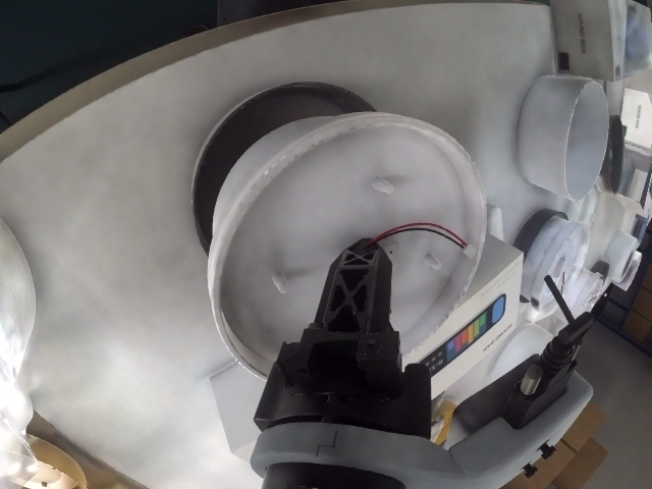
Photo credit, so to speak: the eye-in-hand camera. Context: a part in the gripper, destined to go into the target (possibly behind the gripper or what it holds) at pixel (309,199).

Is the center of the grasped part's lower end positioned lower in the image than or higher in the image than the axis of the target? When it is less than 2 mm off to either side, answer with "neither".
lower

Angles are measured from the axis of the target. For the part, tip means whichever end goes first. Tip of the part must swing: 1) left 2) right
1

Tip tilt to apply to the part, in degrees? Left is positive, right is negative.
+2.2°

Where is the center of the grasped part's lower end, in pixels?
[320, 224]

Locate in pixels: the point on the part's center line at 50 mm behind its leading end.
[353, 257]

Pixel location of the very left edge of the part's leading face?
[213, 243]

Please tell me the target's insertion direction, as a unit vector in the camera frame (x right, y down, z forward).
[-0.43, -0.40, 0.81]

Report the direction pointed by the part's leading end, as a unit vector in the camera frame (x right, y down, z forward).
[-0.40, -0.44, 0.81]

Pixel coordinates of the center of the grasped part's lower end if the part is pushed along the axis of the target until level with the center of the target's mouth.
[308, 214]

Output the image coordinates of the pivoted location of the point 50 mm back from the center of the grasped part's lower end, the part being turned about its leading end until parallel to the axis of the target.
[356, 254]
